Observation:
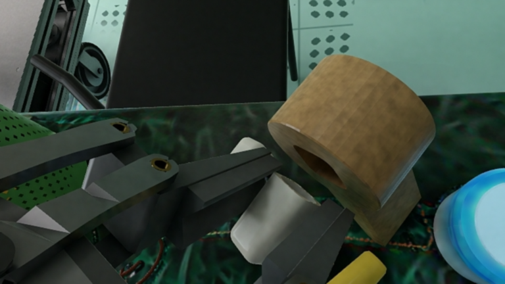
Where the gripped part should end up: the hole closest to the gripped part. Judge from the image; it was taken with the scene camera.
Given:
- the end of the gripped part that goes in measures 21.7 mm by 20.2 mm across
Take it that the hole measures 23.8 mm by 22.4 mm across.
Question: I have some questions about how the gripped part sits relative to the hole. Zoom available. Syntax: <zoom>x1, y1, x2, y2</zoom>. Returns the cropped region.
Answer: <zoom>210, 104, 390, 284</zoom>
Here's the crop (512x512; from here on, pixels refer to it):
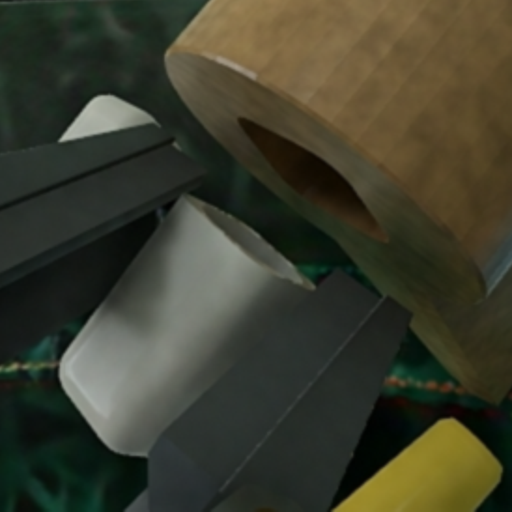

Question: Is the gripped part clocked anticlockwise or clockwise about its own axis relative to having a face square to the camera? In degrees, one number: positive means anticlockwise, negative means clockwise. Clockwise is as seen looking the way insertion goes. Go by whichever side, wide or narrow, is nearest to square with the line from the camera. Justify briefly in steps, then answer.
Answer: Across its leading end, its midline runs from [209, 204] to [298, 282]
Square to the camera, that would run from [197, 201] to [307, 283]
So it's rolled about 32° anticlockwise
So: 32

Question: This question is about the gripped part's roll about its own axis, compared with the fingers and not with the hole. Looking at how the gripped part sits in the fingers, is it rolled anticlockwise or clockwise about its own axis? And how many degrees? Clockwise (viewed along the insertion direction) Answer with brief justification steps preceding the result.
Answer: Across its leading end, its midline runs from [209, 204] to [298, 282]
Square in the fingers, that would run from [199, 200] to [306, 284]
So it's rolled about 22° anticlockwise
So: Anticlockwise, 22 degrees

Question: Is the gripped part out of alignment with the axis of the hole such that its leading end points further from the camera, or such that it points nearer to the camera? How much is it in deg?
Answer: Nearer, 15 degrees

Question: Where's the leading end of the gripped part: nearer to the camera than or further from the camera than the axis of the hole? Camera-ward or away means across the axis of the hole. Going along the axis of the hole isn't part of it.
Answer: Further

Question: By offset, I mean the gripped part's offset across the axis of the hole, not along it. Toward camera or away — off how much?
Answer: 4.8 mm away from the camera.

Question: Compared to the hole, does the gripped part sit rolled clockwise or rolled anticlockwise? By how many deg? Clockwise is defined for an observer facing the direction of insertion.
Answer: Clockwise, 7 degrees

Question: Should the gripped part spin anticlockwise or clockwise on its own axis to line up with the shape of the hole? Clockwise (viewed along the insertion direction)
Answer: Anticlockwise

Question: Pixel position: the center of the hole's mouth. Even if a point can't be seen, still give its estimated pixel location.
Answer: [311, 179]

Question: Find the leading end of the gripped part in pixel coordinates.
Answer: [251, 241]

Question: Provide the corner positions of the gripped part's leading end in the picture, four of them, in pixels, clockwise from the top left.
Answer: [171, 185], [244, 221], [331, 296], [260, 265]

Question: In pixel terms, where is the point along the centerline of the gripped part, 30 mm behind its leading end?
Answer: [135, 399]

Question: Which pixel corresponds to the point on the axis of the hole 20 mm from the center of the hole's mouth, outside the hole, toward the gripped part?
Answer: [224, 286]

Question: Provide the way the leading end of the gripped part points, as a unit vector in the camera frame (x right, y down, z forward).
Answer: [0.58, -0.81, -0.10]

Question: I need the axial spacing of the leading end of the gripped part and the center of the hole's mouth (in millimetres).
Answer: 11.9 mm

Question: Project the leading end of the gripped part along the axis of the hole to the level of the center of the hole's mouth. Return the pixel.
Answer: [301, 180]
